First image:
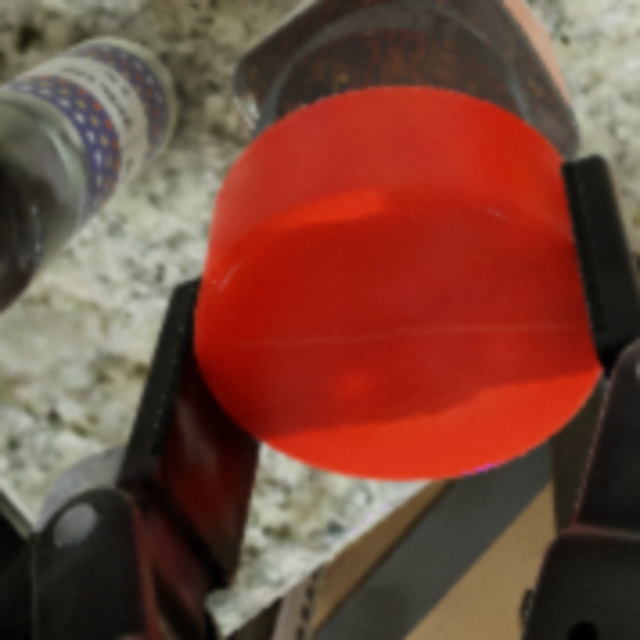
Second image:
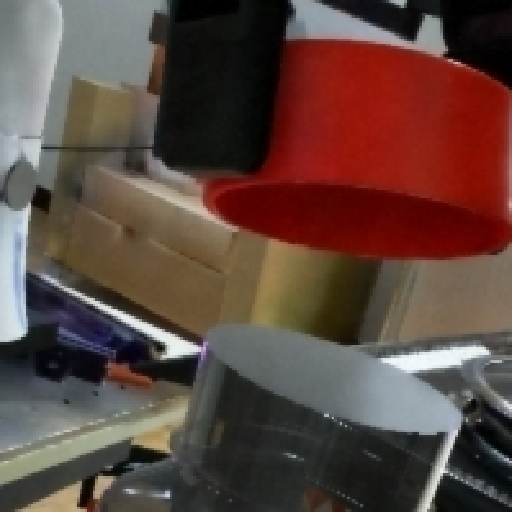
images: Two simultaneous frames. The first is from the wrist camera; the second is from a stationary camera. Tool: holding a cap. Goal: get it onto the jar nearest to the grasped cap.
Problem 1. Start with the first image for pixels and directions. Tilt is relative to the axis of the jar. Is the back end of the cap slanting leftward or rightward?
It slants rightward.
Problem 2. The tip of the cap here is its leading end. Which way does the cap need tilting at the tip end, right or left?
Right
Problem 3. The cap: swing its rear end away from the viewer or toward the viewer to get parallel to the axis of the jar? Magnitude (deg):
Toward, 21°
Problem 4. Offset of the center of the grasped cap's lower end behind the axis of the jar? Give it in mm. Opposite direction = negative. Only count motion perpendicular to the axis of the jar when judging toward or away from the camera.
0
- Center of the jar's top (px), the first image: [390, 171]
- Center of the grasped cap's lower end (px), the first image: [399, 234]
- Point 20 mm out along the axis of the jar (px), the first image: [379, 211]
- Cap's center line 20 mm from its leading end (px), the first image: [399, 340]
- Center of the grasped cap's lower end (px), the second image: [360, 228]
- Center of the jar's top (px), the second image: [337, 374]
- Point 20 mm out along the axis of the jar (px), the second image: [369, 271]
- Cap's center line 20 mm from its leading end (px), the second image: [371, 111]
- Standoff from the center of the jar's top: 27 mm
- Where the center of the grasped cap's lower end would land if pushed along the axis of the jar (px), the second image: [317, 368]
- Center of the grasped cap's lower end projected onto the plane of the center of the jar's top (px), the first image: [411, 177]
